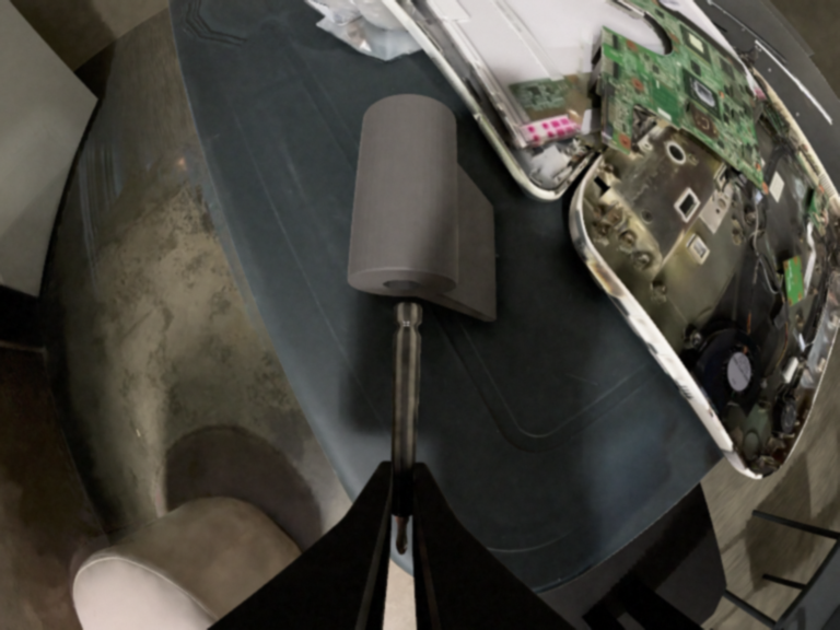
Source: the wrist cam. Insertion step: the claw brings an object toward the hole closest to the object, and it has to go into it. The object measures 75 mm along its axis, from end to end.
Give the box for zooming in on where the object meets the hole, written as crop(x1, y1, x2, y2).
crop(330, 250, 480, 400)
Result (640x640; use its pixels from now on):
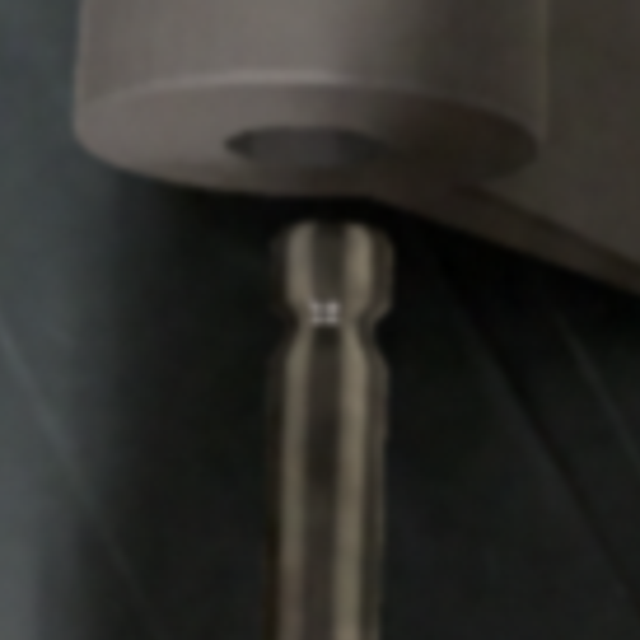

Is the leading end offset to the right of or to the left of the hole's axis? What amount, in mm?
Right, 1.7 mm

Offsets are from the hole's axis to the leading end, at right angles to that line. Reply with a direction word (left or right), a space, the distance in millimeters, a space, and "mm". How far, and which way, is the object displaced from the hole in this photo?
right 1.7 mm

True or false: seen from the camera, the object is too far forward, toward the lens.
False

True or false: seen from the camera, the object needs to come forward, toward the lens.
True

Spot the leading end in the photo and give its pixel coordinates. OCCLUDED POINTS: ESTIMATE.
[331, 229]

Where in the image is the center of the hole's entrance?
[308, 147]

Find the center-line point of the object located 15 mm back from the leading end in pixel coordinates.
[324, 457]

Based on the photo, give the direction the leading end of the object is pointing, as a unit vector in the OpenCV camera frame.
[0.03, -0.99, 0.12]

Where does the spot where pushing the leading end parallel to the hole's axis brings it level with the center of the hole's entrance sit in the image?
[334, 162]
